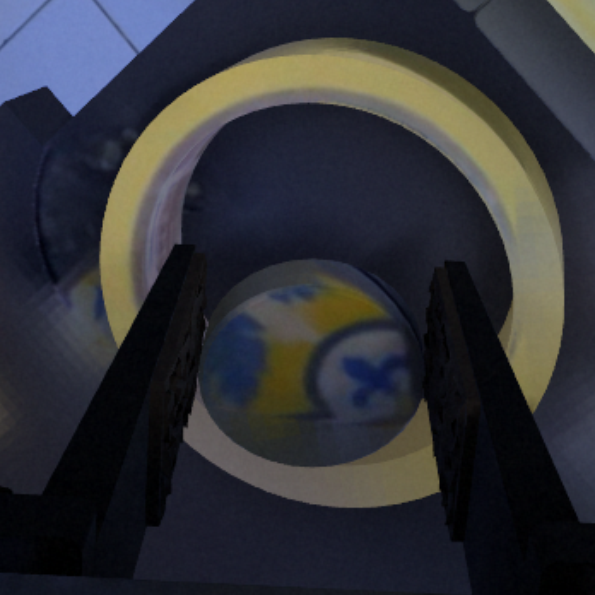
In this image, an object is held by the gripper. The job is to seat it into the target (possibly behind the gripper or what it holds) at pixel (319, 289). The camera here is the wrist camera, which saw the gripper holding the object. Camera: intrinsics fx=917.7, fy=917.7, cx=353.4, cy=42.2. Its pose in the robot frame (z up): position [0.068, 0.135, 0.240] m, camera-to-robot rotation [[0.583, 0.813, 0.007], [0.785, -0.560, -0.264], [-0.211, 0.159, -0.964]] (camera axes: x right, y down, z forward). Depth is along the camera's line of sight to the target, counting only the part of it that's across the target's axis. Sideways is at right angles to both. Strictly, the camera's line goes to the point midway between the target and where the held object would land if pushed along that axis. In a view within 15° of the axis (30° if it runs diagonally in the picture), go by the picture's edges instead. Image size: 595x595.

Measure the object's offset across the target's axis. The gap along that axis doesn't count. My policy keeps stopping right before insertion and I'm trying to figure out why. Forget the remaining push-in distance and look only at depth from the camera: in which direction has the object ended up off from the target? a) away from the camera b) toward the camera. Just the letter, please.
a
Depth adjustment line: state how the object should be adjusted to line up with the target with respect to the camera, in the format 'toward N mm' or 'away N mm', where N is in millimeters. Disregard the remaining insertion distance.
toward 6.6 mm
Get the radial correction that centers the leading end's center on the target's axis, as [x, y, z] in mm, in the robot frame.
[-7.0, 4.0, 0.0]
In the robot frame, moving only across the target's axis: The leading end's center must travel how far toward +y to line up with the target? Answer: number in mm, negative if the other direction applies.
4.0
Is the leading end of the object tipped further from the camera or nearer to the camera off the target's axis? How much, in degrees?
4 degrees nearer
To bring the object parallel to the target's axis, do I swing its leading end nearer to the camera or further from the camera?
further
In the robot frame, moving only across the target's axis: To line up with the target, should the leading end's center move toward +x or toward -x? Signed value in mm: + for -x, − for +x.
7.0
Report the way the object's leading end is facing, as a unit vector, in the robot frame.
[-0.29, -0.06, -0.96]
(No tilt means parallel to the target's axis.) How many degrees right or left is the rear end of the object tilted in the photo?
17° right.
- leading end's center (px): [313, 345]
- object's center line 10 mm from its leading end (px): [312, 379]
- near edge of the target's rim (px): [408, 128]
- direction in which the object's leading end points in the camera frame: [-0.02, -0.35, 0.94]
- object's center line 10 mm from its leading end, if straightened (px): [300, 370]
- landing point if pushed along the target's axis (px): [324, 325]
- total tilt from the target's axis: 17 degrees
